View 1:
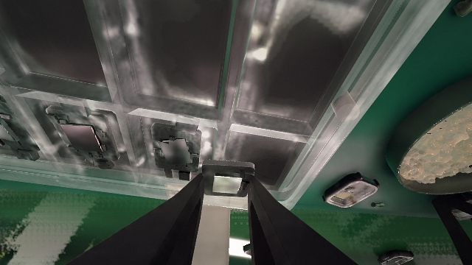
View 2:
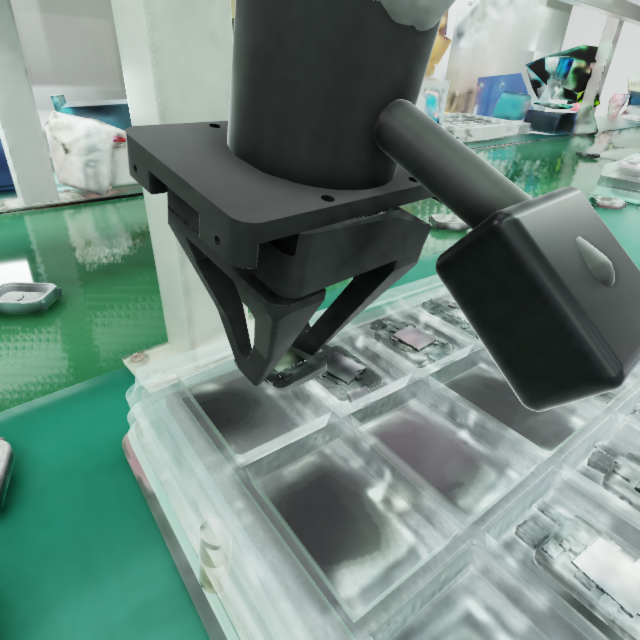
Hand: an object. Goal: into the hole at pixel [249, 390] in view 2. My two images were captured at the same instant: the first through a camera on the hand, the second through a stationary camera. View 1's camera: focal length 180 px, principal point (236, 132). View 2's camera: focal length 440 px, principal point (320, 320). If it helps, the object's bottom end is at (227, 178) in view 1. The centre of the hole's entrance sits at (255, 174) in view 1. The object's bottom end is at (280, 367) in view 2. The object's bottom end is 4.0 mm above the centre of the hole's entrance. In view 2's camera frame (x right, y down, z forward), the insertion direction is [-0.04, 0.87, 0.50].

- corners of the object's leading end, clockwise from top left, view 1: (202, 158), (255, 162), (246, 193), (204, 190)
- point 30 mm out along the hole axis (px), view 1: (259, 221)
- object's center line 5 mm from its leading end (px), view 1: (226, 185)
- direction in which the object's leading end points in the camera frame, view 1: [0.02, -0.72, 0.69]
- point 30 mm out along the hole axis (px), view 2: (246, 334)
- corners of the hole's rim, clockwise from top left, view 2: (174, 371), (257, 343), (331, 411), (236, 456)
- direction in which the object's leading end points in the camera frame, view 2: [0.05, 0.91, 0.42]
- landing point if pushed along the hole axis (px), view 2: (280, 374)
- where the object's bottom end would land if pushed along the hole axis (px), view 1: (227, 173)
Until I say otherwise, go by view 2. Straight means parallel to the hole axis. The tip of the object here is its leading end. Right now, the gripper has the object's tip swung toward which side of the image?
Right
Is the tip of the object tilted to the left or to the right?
The tip is tilted to the right.
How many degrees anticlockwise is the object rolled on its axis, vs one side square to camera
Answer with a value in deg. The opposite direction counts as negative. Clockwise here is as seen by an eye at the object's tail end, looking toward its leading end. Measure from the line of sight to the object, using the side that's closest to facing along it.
34.7
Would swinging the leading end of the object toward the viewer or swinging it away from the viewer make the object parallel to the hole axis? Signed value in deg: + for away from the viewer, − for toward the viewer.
5.4
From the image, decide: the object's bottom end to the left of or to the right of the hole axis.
right
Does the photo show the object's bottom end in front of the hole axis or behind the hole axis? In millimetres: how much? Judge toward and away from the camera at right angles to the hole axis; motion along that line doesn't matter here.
11.1 mm behind
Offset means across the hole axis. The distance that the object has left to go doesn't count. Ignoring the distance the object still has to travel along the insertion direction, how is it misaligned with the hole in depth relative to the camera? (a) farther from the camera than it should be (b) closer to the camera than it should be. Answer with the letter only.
a
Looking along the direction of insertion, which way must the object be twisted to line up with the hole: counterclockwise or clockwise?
clockwise
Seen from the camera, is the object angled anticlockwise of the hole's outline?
Yes
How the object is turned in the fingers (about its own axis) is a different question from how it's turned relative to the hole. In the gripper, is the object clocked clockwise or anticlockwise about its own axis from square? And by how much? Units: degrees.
1.1° clockwise
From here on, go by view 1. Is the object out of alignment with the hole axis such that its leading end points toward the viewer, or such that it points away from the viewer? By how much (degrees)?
7.2° toward
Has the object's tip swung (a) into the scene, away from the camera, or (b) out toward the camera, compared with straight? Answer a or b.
b
